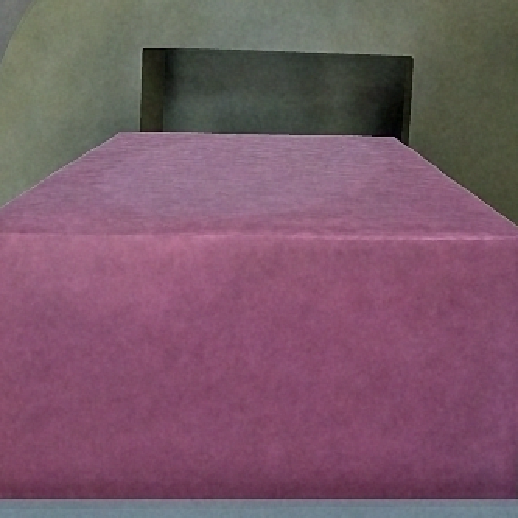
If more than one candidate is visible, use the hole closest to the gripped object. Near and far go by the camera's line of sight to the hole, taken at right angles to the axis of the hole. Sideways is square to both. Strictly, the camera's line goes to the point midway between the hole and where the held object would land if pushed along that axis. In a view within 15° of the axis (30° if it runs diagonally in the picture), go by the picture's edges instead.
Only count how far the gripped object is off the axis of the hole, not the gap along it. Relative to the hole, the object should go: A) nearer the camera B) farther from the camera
A
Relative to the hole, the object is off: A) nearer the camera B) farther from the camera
B
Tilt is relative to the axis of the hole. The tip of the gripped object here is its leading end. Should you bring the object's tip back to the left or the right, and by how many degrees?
The right, 9°
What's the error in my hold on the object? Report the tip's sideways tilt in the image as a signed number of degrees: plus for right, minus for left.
-9°
